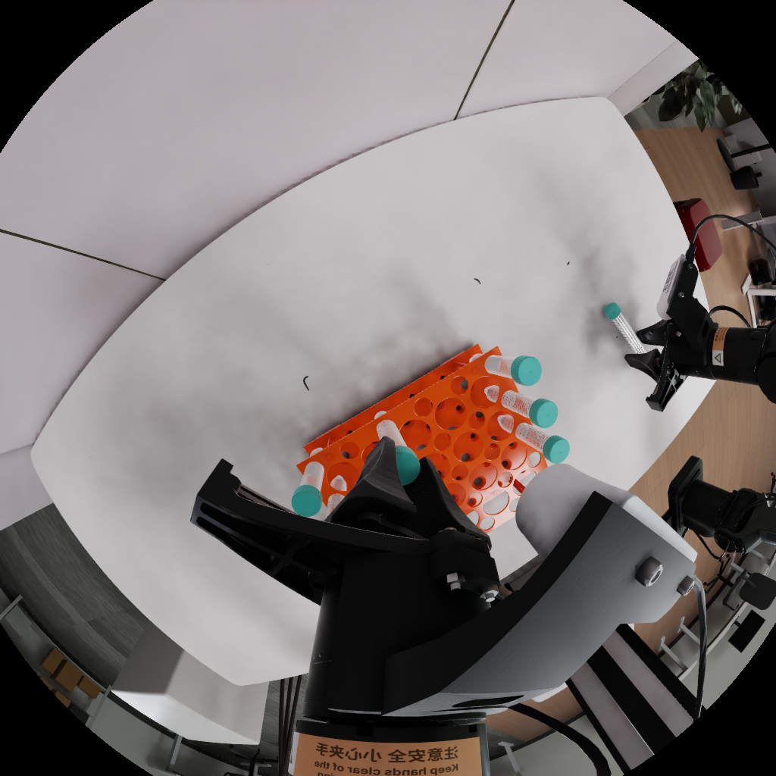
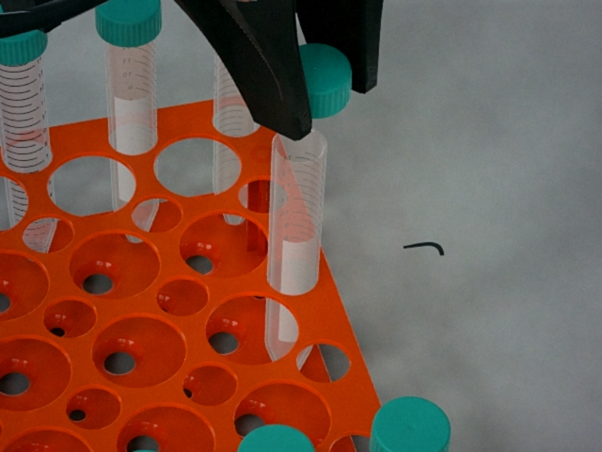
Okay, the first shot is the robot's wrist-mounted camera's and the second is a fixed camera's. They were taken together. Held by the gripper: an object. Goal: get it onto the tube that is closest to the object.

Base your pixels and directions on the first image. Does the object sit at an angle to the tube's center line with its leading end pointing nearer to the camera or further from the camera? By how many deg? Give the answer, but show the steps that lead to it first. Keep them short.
Leading end at (399, 462)
10 mm back along its center line: (402, 469)
If it were straight, that would be at (401, 469)
The difference has a component of 0.1 px further from the camera
At about 1.59 px/mm, that's 0.1 / 1.59 = 0.1 mm
Its back end leans asin(0.1 / 10) = 1° that way, so its leading end points nearer to the camera
=> 1 degree nearer
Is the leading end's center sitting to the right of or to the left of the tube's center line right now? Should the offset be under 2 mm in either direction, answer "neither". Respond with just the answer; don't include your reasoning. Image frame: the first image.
neither
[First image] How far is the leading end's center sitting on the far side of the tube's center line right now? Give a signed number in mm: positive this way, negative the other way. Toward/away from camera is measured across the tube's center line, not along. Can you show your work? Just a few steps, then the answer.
The first image: leading end at (399, 462), tube at (397, 454)
The second image: leading end at (314, 93), tube at (299, 144)
Let g be the gap along the axis, d the offset away from the first image's camera, and s the offset to the right in the first image
s ≈ -0.5 mm
In the first image it looks 4.7 mm out along the axis: 0.39 g + 0.92 d = 4.7
In the second image it looks 15.3 mm out along the axis: 0.7 g - 0.09 d - 0.71 s = 15.3
Solving: g = 20.9 mm, d = -3.7 mm
=> -3.7
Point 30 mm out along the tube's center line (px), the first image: (404, 473)
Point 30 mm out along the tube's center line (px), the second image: (303, 72)
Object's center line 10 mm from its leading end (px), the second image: (315, 68)
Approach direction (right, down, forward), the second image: [-0.03, 0.67, 0.74]
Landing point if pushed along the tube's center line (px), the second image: (311, 143)
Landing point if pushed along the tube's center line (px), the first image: (394, 450)
